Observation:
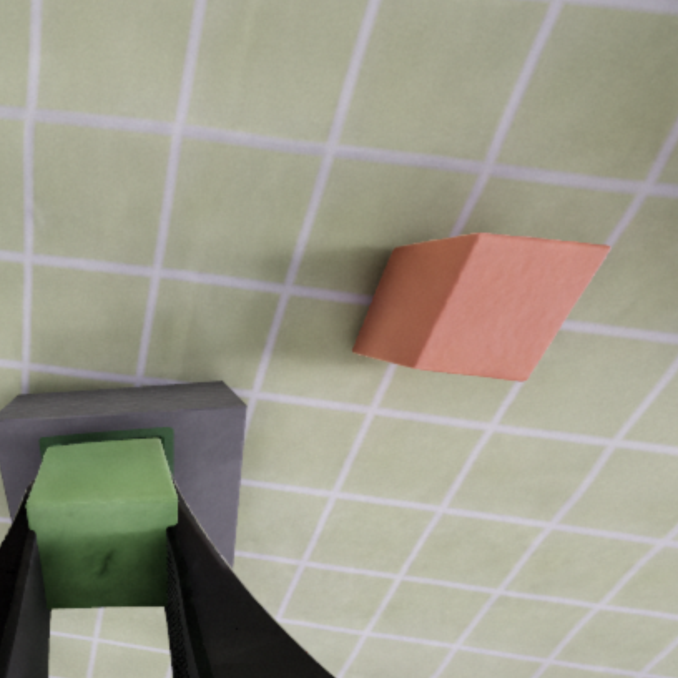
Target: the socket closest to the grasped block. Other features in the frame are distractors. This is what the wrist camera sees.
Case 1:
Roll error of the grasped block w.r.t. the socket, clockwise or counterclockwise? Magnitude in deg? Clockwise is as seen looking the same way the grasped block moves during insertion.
1.4° clockwise
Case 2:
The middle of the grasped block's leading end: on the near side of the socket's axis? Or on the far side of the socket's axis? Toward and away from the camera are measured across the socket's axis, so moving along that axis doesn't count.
near side
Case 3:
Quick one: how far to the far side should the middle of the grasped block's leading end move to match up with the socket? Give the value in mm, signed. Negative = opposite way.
6.3
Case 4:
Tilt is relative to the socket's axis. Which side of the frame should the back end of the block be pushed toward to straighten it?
Left
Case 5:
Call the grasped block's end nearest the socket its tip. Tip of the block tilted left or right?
Left
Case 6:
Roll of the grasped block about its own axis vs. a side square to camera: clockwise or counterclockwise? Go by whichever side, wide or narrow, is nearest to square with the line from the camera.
counterclockwise
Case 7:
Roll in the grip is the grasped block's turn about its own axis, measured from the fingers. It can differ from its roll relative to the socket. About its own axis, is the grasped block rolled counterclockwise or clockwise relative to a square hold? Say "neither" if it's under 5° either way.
neither
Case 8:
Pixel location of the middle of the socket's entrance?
(108,490)
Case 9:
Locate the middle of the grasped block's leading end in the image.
(105,490)
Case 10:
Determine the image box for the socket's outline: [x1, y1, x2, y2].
[45, 435, 165, 537]
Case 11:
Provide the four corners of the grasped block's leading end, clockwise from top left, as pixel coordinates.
(45,443), (160,437), (159,533), (57,537)
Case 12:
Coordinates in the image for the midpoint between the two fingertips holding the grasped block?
(104,492)
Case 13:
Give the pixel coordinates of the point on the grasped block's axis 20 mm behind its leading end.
(105,525)
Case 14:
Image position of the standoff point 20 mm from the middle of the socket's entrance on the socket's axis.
(104,521)
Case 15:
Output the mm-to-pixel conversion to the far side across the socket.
2.4
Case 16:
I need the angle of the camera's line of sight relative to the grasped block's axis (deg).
28.2
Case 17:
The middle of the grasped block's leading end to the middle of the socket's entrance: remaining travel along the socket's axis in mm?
12.0 mm
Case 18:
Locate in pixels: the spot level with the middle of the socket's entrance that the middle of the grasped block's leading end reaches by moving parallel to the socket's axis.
(107,474)
